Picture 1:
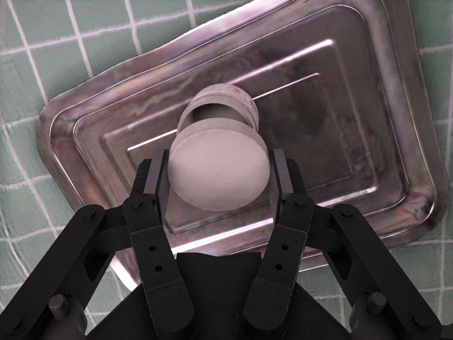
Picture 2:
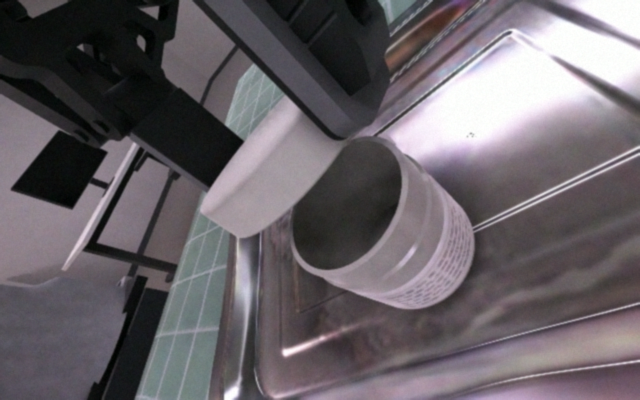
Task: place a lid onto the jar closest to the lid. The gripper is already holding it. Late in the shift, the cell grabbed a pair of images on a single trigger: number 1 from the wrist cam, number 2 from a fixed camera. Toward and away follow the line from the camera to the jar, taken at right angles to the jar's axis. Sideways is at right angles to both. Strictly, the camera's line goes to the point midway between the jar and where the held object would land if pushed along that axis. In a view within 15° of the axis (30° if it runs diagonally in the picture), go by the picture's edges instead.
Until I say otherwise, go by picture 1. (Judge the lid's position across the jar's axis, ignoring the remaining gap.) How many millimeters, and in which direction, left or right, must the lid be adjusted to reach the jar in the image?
5.9 mm, left

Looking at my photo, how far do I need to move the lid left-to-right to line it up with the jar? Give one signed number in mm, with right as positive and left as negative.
-5.9 mm

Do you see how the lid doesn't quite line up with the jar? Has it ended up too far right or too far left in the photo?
It's ended up too far right.

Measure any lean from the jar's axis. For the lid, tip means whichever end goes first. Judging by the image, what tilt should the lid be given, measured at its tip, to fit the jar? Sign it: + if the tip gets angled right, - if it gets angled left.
10°

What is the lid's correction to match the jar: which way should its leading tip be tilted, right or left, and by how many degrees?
Right, 10 degrees

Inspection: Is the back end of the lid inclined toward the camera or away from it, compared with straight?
The back end is inclined 11° away from the camera.

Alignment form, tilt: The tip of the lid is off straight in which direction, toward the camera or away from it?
The tip is off straight by 11° toward the camera.

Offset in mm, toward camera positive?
-4.7 mm
